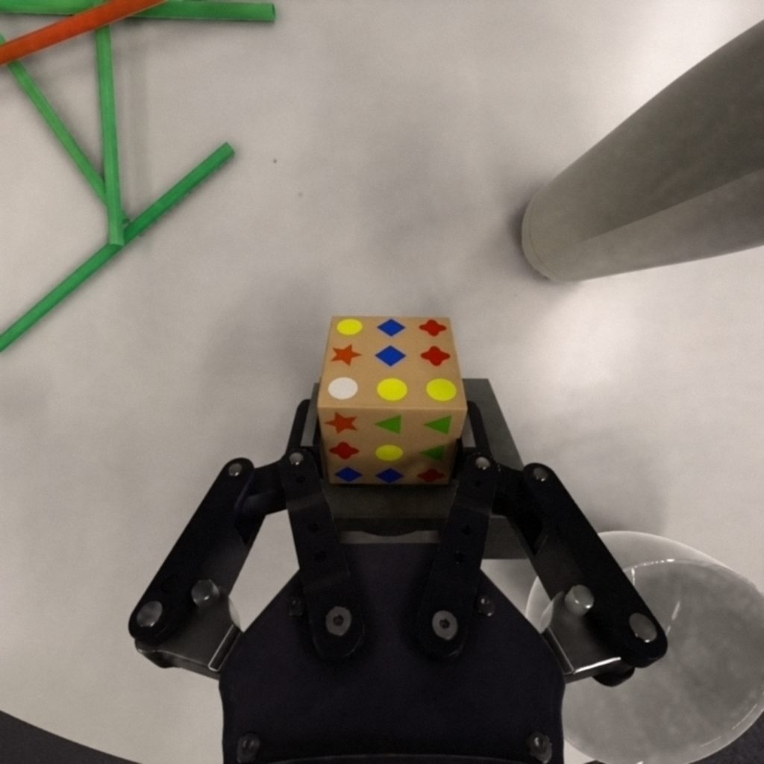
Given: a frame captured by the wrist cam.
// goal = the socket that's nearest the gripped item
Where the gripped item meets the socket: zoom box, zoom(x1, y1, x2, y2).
zoom(250, 330, 490, 570)
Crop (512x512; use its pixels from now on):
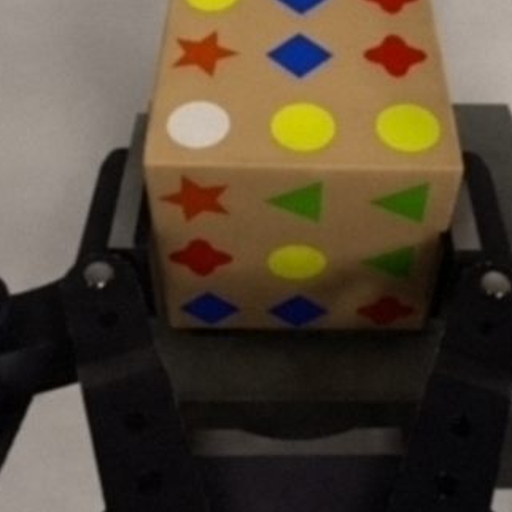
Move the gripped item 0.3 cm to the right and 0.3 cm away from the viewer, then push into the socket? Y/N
No. Swing the gripped item's tail end 11 degrees away from the viewer, pivoting on its leading end. Then make that move, and push it straight in.
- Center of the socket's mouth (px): (307, 243)
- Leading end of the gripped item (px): (296, 227)
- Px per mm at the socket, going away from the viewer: 2.9
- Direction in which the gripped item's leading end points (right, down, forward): [0.00, 0.69, 0.72]
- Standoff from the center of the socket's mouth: 0.8 cm
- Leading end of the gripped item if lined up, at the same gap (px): (309, 220)
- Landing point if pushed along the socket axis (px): (295, 251)
